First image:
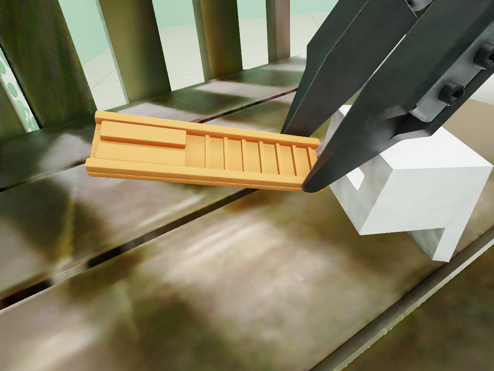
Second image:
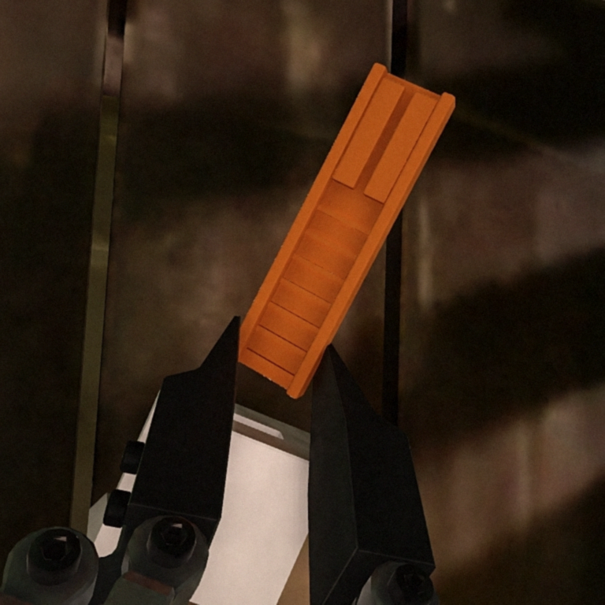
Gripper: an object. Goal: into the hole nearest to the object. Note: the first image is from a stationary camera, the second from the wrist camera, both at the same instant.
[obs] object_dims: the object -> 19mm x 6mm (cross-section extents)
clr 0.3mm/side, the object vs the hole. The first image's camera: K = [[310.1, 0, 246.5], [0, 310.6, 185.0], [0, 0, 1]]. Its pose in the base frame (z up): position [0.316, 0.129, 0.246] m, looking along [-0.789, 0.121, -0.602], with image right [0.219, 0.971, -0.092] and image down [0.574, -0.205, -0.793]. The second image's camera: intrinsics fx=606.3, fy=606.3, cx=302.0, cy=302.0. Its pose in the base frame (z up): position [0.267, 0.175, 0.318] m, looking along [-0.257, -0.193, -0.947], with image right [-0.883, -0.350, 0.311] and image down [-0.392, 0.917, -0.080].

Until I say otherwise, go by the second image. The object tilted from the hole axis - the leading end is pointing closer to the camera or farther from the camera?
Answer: farther
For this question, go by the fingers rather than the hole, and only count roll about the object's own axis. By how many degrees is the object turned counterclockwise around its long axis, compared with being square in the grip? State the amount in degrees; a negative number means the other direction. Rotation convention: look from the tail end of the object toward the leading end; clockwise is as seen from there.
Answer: -25
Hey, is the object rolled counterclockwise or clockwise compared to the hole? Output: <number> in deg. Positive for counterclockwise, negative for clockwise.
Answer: -23
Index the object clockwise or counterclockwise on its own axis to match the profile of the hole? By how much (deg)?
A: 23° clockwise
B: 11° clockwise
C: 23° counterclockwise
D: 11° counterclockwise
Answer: C
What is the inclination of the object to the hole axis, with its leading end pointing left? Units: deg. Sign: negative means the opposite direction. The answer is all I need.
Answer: +3
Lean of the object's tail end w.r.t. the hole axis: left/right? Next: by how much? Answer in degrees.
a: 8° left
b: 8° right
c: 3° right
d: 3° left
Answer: c
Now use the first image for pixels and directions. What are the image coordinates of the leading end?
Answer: [320, 165]
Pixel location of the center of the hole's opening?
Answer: [347, 165]
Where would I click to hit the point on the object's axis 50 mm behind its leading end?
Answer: [171, 150]
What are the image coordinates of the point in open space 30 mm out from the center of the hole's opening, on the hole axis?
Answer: [266, 168]
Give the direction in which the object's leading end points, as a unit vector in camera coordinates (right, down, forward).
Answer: [0.96, 0.07, 0.28]
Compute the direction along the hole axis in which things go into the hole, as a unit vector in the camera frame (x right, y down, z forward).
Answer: [0.97, -0.04, 0.24]
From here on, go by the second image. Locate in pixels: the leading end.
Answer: [263, 377]
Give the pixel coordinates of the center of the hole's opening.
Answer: [242, 420]
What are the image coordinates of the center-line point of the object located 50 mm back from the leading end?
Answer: [367, 176]
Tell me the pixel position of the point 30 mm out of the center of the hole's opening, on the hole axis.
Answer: [296, 298]
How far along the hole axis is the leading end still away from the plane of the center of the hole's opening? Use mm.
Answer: 10.7 mm
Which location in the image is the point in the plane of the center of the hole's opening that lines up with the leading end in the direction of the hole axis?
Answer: [244, 420]
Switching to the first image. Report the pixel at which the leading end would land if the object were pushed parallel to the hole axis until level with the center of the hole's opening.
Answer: [347, 164]
